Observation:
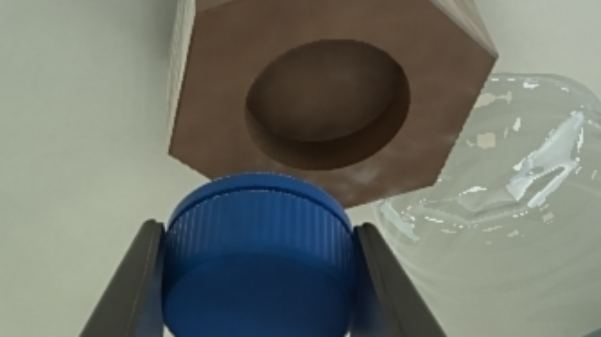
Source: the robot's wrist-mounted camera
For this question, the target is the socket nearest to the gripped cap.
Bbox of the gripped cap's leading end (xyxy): [166, 171, 354, 301]
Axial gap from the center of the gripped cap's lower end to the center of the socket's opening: 33 mm
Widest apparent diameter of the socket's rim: 168 px
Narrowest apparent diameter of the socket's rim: 129 px
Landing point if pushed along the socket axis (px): (245, 111)
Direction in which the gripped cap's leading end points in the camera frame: [0.06, -0.71, 0.70]
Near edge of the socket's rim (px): (319, 40)
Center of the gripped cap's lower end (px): (259, 241)
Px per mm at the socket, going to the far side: 4.1
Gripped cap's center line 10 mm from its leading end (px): (257, 289)
